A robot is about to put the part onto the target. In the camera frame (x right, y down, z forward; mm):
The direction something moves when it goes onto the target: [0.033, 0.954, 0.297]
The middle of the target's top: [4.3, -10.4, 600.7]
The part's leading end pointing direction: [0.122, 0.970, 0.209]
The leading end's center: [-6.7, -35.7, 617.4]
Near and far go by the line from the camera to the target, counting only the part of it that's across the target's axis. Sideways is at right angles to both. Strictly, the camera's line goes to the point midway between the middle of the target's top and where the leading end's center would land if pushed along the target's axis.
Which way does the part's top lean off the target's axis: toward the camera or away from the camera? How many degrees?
Away, 5°

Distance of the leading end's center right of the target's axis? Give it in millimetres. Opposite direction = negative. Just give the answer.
-10.2

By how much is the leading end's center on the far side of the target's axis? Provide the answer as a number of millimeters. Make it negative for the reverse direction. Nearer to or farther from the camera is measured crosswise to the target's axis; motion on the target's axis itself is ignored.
23.6

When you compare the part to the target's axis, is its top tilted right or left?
Left
